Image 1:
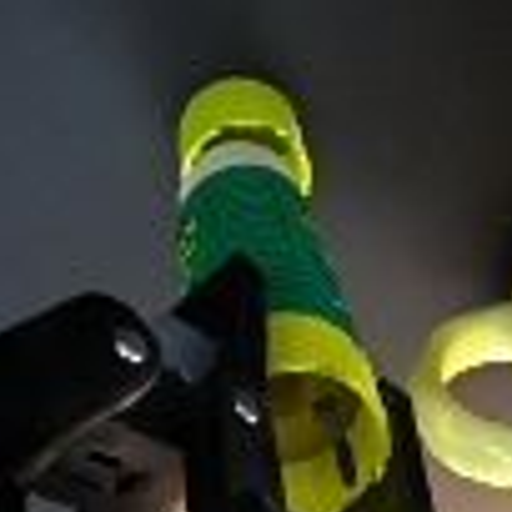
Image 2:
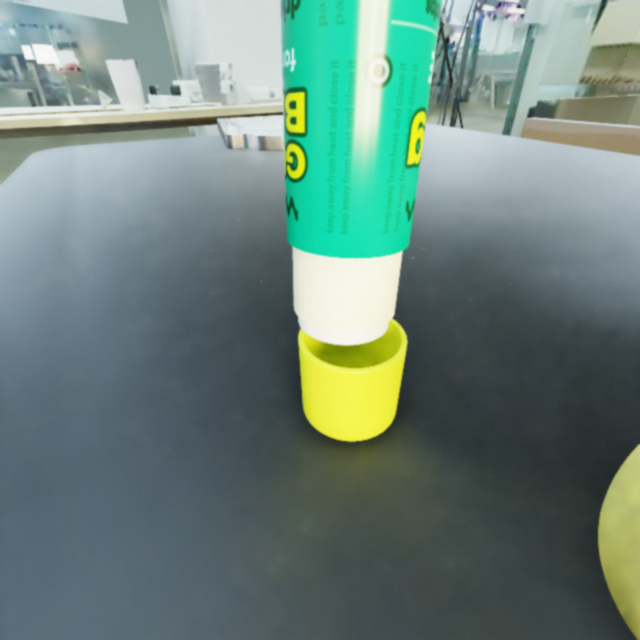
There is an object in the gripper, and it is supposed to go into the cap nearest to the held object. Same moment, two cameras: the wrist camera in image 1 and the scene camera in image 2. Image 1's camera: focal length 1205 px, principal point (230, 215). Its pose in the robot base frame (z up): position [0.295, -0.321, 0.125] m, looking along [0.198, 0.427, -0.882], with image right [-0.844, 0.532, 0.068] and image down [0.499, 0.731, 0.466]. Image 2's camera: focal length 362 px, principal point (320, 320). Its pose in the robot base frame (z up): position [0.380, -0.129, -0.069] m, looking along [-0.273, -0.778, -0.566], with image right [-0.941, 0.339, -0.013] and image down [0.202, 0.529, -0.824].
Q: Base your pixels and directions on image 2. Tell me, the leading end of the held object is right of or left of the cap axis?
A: Left
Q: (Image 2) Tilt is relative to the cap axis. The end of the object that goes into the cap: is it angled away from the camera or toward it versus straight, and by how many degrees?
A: Toward the camera, 6°
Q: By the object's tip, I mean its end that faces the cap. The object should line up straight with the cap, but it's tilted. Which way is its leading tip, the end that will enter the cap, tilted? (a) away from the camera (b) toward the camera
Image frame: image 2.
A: b
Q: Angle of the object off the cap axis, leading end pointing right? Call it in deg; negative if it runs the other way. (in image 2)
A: -1
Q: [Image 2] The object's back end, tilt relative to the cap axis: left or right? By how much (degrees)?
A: 1 degree right
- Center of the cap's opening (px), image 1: (246, 179)
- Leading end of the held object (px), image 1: (236, 190)
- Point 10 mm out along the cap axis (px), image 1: (249, 198)
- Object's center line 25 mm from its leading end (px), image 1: (245, 231)
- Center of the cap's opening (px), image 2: (352, 335)
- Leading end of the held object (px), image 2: (343, 322)
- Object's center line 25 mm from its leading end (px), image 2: (347, 232)
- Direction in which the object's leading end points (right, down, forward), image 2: [-0.02, 0.88, 0.48]
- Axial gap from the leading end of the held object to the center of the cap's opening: 0.45 cm
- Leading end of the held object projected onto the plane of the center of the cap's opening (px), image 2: (342, 335)
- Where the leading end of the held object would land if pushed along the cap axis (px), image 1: (234, 182)
